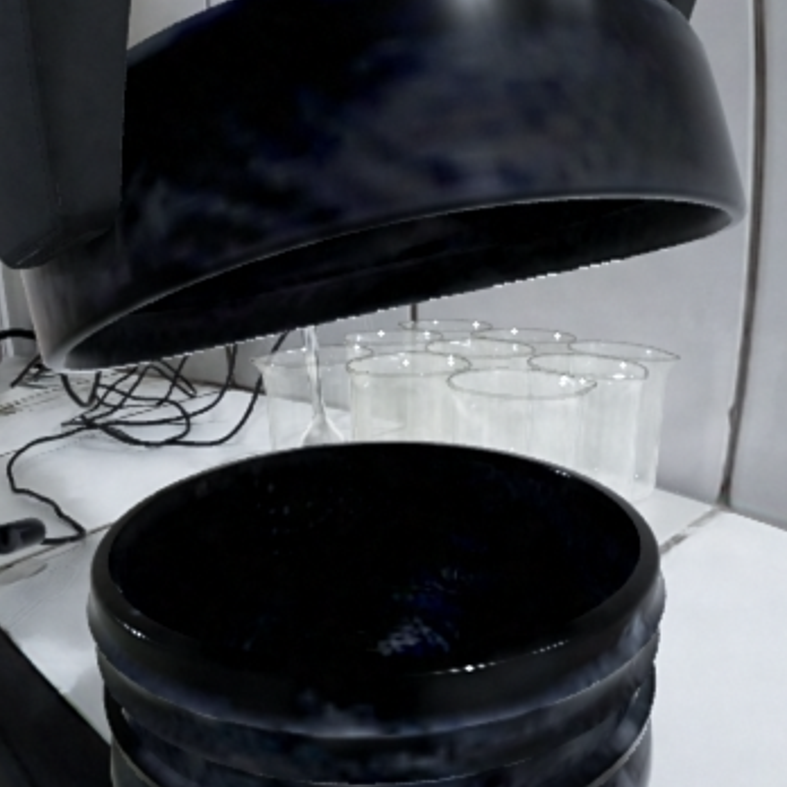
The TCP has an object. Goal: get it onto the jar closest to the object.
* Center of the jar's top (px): (371, 516)
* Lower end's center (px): (395, 283)
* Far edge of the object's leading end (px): (399, 307)
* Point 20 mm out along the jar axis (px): (363, 318)
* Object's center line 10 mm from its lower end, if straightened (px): (392, 180)
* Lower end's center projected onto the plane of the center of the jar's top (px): (400, 508)
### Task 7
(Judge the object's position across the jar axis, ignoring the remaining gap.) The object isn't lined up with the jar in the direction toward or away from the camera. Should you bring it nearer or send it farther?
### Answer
Nearer
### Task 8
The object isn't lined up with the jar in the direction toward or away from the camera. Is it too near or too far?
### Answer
Too far
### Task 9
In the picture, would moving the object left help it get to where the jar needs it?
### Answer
Yes
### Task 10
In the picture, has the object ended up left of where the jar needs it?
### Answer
No
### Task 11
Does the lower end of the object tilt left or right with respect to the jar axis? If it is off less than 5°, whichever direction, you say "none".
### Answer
Right
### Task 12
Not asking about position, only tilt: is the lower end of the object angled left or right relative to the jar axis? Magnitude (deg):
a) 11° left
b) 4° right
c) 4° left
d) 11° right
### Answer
d
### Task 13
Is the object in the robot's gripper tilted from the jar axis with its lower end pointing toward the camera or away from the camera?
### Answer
Toward
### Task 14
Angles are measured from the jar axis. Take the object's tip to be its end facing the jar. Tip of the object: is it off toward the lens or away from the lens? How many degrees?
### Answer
Toward the lens, 10°
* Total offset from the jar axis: 0.4 cm
